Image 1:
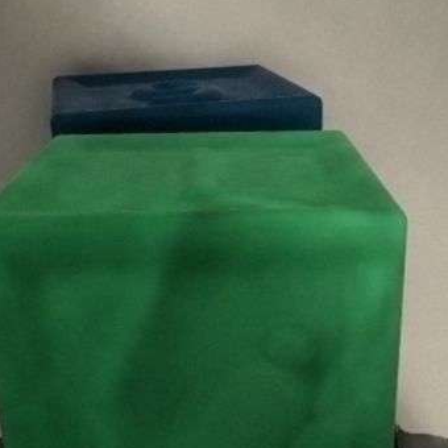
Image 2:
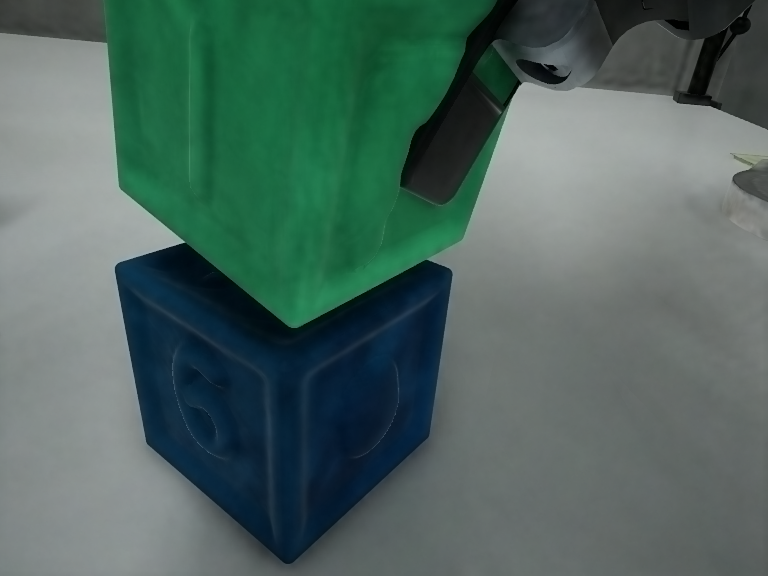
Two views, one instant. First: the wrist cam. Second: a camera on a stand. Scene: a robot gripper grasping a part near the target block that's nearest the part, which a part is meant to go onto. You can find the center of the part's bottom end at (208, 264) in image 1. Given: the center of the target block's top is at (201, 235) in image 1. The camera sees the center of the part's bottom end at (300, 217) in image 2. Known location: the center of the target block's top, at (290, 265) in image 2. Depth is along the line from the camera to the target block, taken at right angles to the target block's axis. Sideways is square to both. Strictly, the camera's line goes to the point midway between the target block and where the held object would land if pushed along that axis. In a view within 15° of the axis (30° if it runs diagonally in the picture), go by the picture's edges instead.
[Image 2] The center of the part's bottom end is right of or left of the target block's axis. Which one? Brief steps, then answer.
Leading end at (300, 217), target block at (290, 265)
Gap along the axis ≈ 11.0 mm
Pushed straight on, it lands at (300, 262)
Its miss has a component of 9.4 px right
Scale that way ≈ 4.42 px/mm
Offset = 9.4 / 4.42 = 2.1 mm
=> right

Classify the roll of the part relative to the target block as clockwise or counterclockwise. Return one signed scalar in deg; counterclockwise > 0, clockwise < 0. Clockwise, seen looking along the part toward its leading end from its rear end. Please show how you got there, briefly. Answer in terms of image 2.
Across its leading end, its midline runs from (223, 165) to (393, 281)
Matched to the target block, that would run from (222, 165) to (394, 280)
So it's rolled about 1° clockwise
=> -1

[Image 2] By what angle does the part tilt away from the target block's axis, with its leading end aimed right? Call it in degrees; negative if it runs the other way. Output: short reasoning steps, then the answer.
Leading end at (300, 217)
30 mm back along its center line: (320, 81)
If it were straight, that would be at (300, 73)
The difference has a component of 19.1 px right
At about 5.26 px/mm, that's 19.1 / 5.26 = 3.6 mm
Its rear end leans asin(3.6 / 30) = 7° that way, so its leading end points left
=> -7

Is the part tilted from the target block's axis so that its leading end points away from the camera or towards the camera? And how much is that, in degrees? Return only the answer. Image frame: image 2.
away, 9°

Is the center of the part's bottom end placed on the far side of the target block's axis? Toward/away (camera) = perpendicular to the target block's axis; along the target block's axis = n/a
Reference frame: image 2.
yes

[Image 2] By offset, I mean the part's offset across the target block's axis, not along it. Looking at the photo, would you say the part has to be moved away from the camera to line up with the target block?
No
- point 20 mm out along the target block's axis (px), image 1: (219, 270)
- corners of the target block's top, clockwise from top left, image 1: (47, 115), (324, 96), (323, 329), (85, 365)
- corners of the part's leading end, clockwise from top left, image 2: (115, 190), (305, 147), (464, 242), (292, 335)
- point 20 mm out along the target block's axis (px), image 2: (290, 179)
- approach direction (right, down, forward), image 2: [-0.08, 0.88, 0.47]
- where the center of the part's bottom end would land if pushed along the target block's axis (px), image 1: (199, 245)
